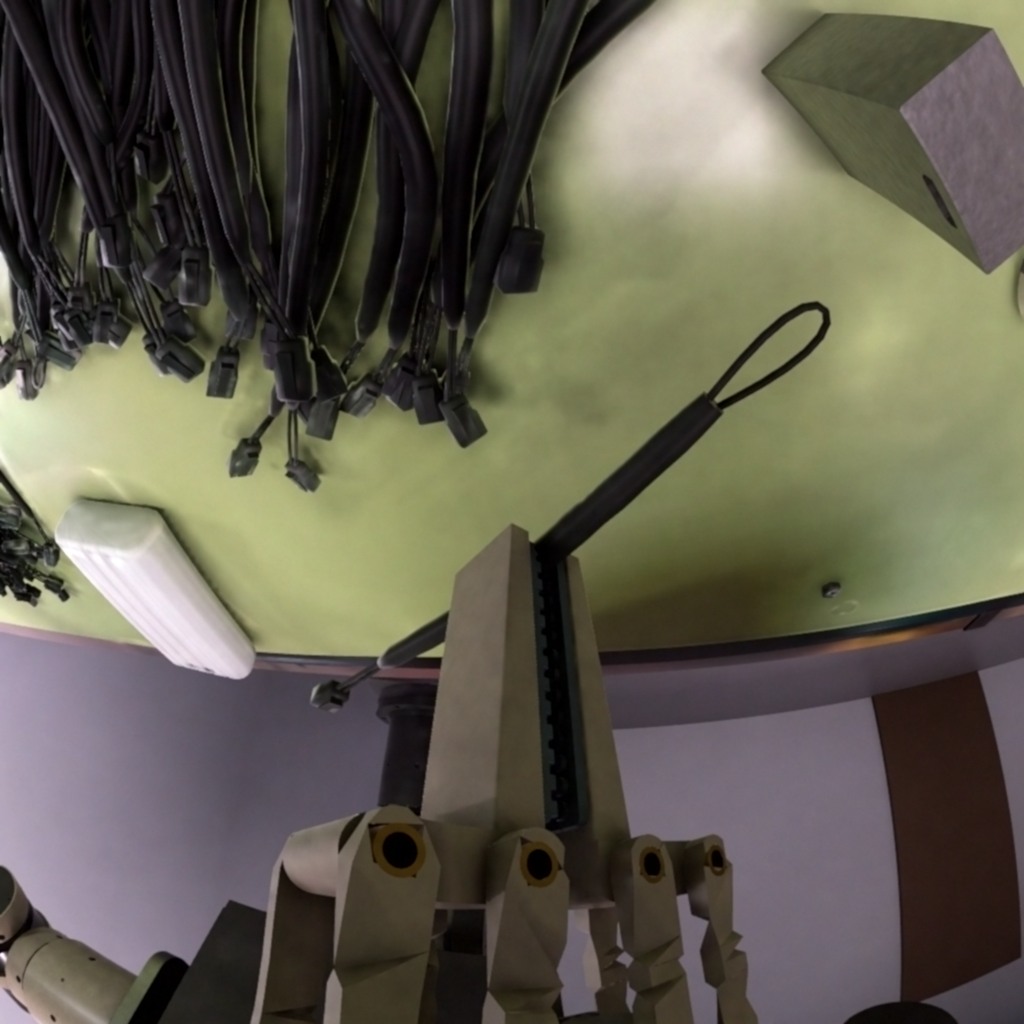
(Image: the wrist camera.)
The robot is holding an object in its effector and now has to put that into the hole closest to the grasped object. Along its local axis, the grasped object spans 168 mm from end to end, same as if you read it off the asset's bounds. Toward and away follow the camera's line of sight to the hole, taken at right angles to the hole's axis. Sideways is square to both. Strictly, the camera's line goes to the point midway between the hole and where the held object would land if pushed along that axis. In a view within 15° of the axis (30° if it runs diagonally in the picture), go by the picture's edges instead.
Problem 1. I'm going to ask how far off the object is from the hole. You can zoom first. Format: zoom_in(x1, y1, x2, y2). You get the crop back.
zoom_in(544, 50, 1024, 530)
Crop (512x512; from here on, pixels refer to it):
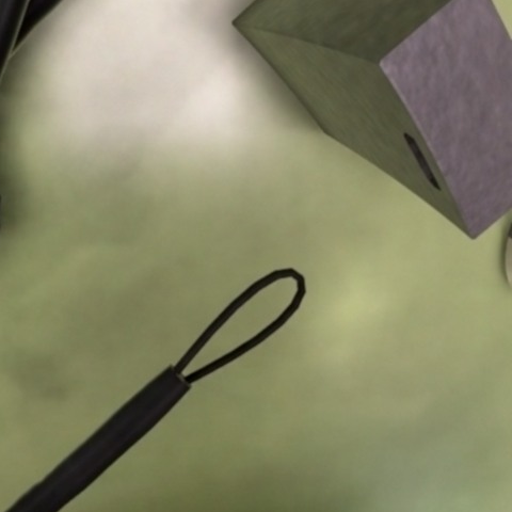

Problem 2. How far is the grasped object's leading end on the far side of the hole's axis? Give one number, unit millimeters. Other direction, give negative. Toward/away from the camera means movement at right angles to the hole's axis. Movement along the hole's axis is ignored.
-3.7

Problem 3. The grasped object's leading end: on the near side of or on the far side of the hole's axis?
near side

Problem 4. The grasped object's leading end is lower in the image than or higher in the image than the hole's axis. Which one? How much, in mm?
lower, 1.6 mm

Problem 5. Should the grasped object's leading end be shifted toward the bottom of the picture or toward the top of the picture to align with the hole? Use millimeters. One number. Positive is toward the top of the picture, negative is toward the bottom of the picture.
+1.6

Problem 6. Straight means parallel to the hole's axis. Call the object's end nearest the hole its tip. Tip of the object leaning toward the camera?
No

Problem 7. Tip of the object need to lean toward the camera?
Yes
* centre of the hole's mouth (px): (421, 161)
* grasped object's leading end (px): (303, 275)
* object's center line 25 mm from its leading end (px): (182, 374)
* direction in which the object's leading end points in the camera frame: [0.65, -0.55, -0.52]
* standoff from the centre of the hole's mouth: 28.4 mm
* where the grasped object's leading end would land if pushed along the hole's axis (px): (433, 165)
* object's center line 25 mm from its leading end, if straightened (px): (185, 370)
